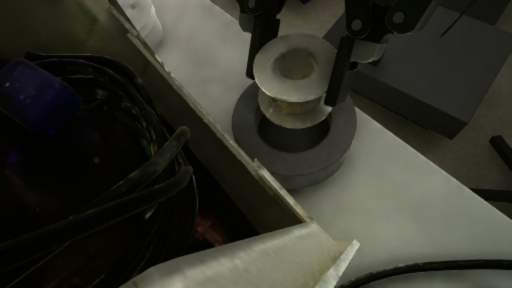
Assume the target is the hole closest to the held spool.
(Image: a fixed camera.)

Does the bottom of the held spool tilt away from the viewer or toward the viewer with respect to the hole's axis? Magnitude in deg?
2 deg toward
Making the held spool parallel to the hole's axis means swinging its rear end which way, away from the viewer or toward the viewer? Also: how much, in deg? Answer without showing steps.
2 deg toward
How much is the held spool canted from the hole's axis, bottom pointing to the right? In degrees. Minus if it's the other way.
-1
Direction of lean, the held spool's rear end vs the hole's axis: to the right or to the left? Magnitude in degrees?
1 deg right
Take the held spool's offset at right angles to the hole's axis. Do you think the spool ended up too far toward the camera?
No
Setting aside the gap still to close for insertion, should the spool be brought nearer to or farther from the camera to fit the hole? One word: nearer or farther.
nearer
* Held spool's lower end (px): (296, 96)
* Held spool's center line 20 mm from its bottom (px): (296, 76)
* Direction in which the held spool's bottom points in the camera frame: [0.11, 0.46, 0.88]
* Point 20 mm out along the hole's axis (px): (292, 100)
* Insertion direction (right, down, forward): [0.12, 0.43, 0.90]
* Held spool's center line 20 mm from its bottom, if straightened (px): (295, 77)
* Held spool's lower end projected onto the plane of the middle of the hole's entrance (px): (296, 99)
